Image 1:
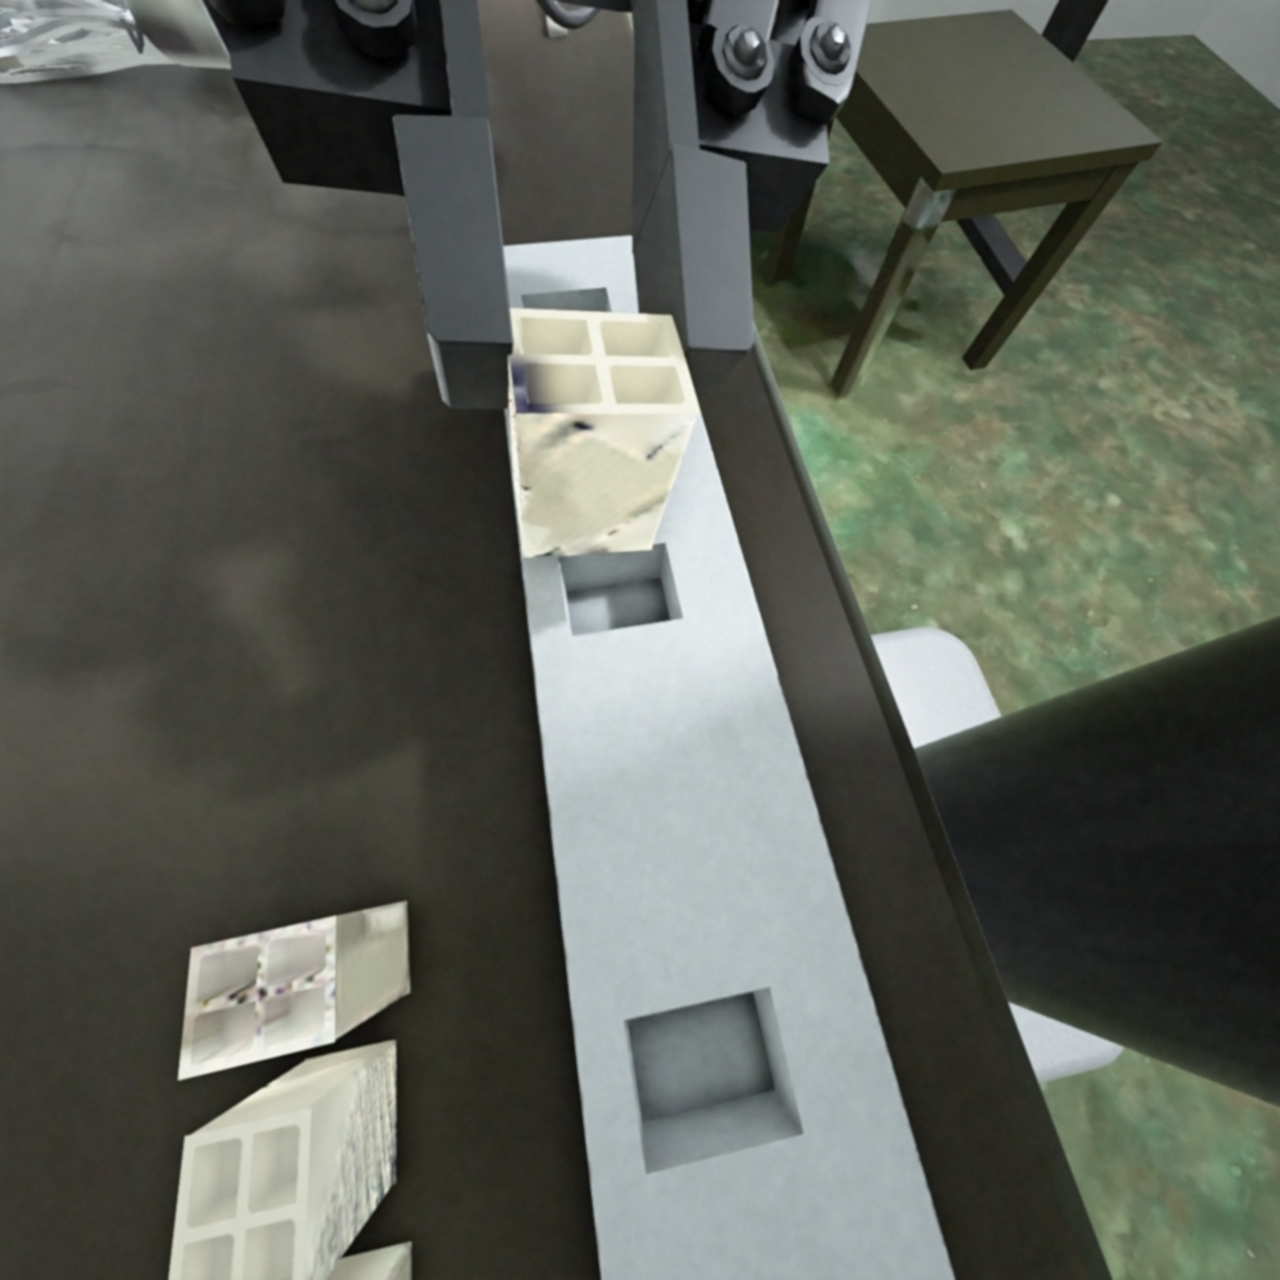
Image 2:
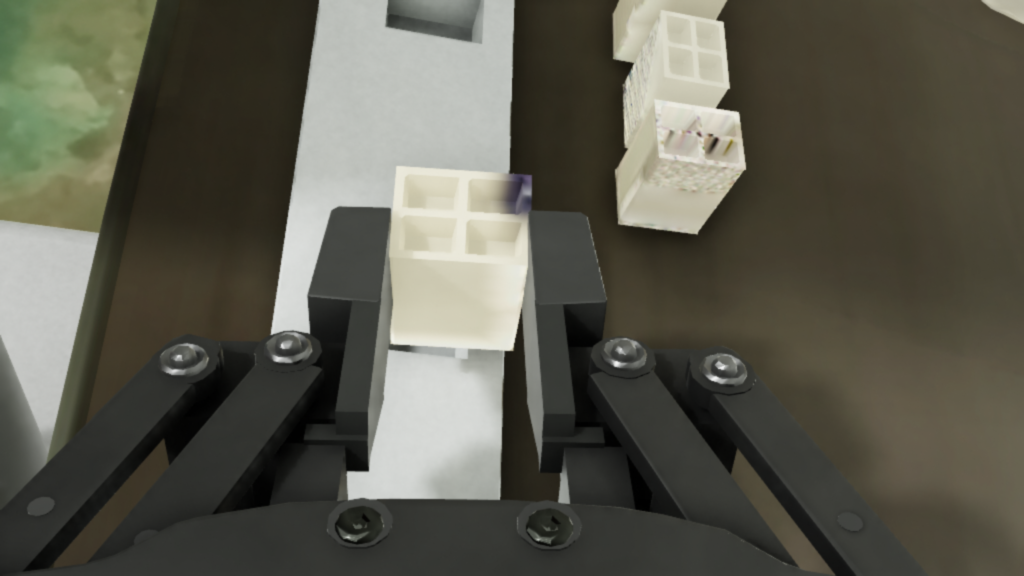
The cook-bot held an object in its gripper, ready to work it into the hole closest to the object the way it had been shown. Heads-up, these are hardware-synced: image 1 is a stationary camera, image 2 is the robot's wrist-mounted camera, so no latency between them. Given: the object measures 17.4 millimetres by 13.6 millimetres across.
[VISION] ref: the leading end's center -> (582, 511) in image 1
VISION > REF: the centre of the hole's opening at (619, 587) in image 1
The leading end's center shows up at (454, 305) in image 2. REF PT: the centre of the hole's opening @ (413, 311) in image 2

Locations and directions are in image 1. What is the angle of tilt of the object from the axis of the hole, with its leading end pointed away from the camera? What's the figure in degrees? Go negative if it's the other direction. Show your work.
Leading end at (582, 511)
20 mm back along its center line: (596, 393)
If it were straight, that would be at (568, 393)
The difference has a component of 0.5 px further from the camera
At about 7.21 px/mm, that's 0.5 / 7.21 = 0.1 mm
Its top leans asin(0.1 / 20) = 0° that way
Answer: 0
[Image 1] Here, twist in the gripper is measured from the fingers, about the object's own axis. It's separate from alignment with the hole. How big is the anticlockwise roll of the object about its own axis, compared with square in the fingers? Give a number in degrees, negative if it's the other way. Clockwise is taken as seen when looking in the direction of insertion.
-1
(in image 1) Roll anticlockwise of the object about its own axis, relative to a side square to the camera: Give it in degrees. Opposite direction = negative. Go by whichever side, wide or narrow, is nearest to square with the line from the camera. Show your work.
Across its leading end, its midline runs from (518, 514) to (643, 508)
Square to the camera, that would run from (518, 501) to (644, 520)
So it's rolled about 14° anticlockwise
Answer: 14
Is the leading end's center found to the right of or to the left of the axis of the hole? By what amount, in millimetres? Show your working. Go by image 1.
Leading end at (582, 511), hole at (619, 587)
Gap along the axis ≈ 13.8 mm
Pushed straight in, it lands at (588, 562)
Its miss has a component of 29.2 px to the left
Scale that way ≈ 6.2 px/mm
Offset = 29.2 / 6.2 = 4.7 mm
Answer: left, 4.7 mm
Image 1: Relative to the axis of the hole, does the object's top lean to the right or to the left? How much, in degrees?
right, 8°
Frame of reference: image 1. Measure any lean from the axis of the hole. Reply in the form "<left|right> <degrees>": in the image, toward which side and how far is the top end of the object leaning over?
right 8
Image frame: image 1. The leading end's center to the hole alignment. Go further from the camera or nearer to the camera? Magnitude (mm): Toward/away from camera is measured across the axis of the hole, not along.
nearer, 4.9 mm
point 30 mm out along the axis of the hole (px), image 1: (617, 455)
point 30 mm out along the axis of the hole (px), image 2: (447, 211)
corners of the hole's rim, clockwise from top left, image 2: (360, 264), (471, 279), (467, 359), (351, 345)
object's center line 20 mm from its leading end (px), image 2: (460, 231)
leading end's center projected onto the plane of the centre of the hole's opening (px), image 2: (437, 345)
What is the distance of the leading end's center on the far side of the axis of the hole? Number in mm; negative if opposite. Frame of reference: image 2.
-4.1
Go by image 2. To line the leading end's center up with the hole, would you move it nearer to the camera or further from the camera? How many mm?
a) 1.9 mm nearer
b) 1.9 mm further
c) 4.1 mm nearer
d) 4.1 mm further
d
